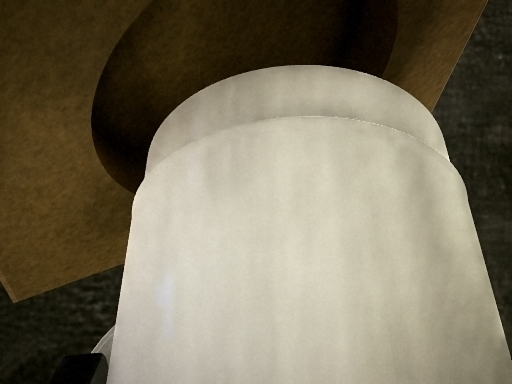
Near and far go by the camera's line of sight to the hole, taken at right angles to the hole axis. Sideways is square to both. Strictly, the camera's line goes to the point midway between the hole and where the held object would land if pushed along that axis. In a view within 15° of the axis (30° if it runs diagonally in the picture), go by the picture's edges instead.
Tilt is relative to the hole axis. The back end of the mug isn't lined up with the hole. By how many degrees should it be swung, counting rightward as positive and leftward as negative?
+24°
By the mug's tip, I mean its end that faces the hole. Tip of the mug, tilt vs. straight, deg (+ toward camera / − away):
-12°
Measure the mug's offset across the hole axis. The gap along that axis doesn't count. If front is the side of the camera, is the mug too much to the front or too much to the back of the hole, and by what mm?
Too much to the back, 11 mm.
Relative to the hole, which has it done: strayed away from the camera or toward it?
away
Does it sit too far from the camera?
Yes.
